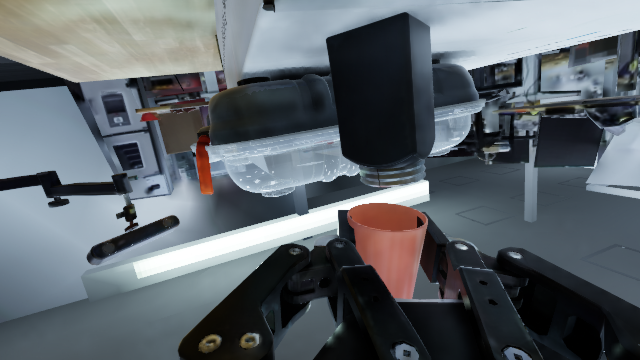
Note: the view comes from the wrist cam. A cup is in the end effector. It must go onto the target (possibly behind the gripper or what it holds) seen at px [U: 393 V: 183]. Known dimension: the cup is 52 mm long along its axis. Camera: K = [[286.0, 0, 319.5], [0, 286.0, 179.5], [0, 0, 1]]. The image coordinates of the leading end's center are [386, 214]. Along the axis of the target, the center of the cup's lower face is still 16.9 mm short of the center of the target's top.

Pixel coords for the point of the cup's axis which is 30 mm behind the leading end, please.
[383, 266]

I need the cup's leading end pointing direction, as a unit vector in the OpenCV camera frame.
[0.00, -0.97, -0.23]

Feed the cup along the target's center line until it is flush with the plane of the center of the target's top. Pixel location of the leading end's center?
[383, 182]

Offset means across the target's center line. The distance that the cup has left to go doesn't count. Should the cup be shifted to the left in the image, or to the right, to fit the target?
It should be shifted to the right.

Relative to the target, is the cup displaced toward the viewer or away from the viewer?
Away from the viewer

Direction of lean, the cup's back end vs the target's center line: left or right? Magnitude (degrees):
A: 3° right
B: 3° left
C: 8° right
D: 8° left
D
